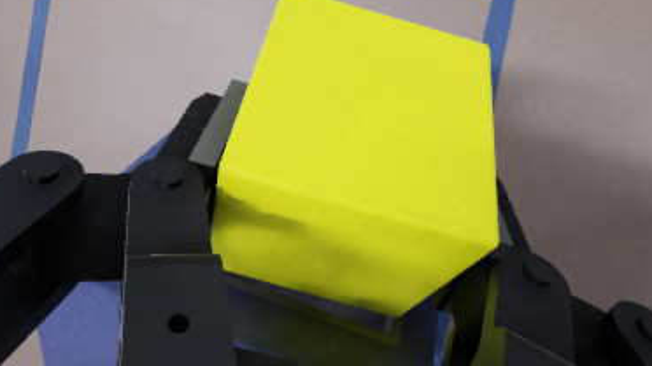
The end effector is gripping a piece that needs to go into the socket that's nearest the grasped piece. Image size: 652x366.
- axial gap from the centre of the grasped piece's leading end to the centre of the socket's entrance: 13 mm
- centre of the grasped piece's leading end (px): (321, 203)
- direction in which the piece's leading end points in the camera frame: [-0.18, 0.58, 0.79]
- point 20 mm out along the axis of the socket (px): (324, 172)
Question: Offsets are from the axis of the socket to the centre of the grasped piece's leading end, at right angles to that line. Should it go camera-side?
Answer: No.
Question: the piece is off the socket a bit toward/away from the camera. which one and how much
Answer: toward, 5 mm
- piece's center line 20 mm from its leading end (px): (339, 168)
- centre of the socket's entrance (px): (315, 226)
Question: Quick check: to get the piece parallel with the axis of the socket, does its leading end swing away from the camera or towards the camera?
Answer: towards
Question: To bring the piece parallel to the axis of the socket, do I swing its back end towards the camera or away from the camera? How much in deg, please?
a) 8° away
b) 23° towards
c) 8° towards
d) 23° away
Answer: d
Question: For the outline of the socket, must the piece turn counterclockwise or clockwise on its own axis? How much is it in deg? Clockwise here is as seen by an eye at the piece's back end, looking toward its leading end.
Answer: 11° clockwise
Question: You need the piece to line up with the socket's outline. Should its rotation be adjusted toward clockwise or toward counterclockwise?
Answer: It should be adjusted toward clockwise.
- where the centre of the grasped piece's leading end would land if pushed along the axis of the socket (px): (314, 239)
